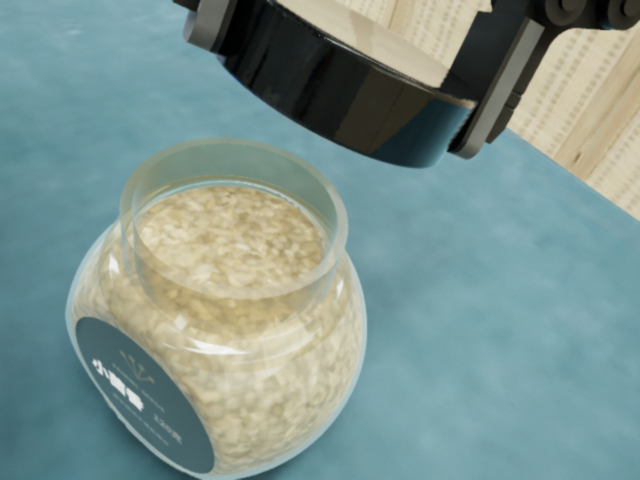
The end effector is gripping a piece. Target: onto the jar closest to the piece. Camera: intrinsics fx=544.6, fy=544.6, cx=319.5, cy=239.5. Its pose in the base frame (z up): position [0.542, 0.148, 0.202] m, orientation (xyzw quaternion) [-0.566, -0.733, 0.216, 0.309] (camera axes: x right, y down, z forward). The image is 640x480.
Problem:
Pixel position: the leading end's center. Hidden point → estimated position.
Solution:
x=329, y=98
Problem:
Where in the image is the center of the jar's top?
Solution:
x=239, y=207
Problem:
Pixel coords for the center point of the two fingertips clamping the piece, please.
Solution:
x=335, y=98
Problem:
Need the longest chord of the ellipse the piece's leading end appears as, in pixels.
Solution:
258 px
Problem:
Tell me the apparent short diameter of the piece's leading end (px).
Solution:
66 px
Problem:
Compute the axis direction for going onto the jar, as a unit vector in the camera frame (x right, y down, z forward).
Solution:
[-0.21, 0.67, 0.71]
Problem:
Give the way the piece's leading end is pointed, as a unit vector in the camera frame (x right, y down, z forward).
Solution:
[-0.45, 0.77, 0.46]
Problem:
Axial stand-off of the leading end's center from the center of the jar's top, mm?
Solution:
27.4 mm
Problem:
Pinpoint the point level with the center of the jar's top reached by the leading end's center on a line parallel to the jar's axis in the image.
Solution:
x=309, y=176
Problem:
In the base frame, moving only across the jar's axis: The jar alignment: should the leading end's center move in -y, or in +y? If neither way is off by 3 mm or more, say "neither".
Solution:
-y
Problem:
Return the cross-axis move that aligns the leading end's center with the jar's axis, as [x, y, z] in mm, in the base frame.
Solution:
[20.8, -16.0, 0.0]
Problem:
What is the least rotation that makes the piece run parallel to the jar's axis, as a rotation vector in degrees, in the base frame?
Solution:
[12, 17, 0]
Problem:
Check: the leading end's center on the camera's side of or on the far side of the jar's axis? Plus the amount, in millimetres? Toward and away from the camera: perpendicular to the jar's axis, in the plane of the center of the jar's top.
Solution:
far side, 19.2 mm
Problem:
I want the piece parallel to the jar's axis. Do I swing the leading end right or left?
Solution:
right
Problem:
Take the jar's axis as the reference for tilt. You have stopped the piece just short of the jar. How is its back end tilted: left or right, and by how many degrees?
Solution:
Right, 14°
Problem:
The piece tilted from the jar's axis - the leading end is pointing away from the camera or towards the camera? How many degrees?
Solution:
towards, 16°
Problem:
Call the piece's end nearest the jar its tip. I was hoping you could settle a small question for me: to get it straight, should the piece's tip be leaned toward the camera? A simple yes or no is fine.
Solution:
No
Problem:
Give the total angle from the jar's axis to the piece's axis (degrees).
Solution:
21°
